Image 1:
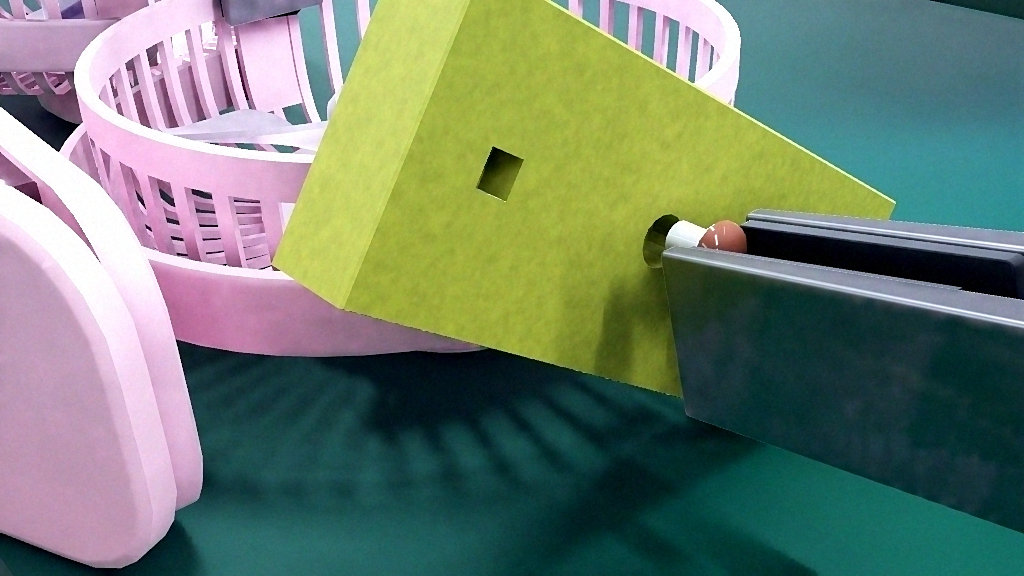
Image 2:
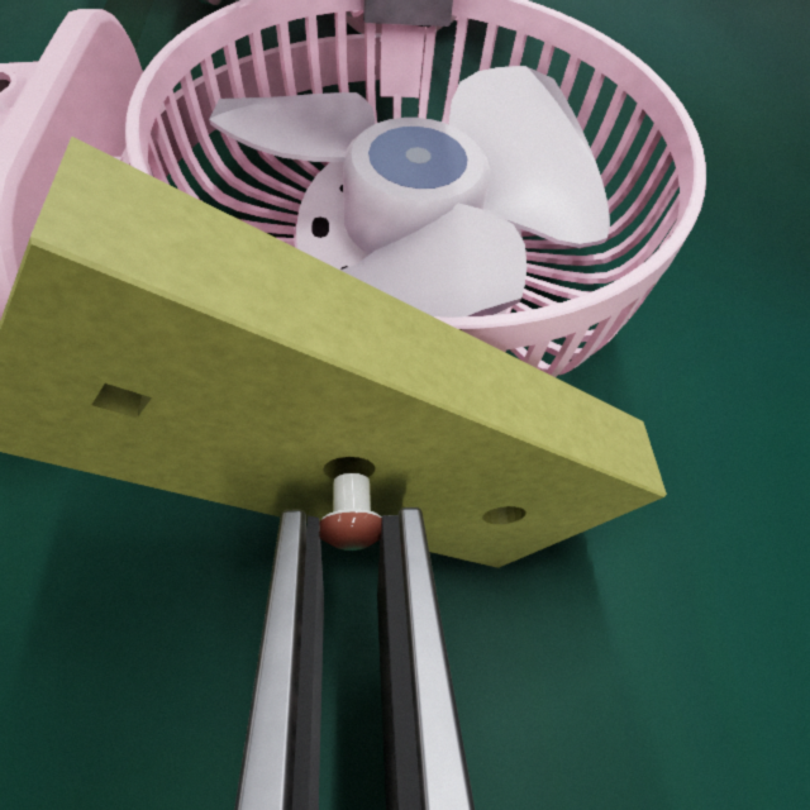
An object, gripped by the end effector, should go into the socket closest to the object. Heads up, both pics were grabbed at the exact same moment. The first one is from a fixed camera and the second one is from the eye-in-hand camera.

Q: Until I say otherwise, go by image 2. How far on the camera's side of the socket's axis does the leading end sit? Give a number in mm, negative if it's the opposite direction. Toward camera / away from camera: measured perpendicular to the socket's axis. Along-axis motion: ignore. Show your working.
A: Image 2: leading end at (351, 481), socket at (349, 469)
Image 1: leading end at (678, 239), socket at (662, 241)
Let g be the gap along the axis, d the offset away from image 2's camera, and s the offset to the right in image 2
s ≈ 0.4 mm
In image 2 it looks 2.3 mm out along the axis: 0.88 g + 0.47 d = 2.3
In image 1 it looks -1.5 mm across the axis (down is positive): 0.82 d - 0.57 s = -1.5
Solving: g = 3.4 mm, d = -1.6 mm
Final answer: 1.6
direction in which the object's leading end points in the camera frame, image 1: [-0.63, -0.33, 0.70]
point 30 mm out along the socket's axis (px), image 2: (350, 628)
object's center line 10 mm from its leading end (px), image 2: (352, 531)
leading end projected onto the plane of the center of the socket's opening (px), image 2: (351, 465)
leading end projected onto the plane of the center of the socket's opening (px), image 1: (664, 233)
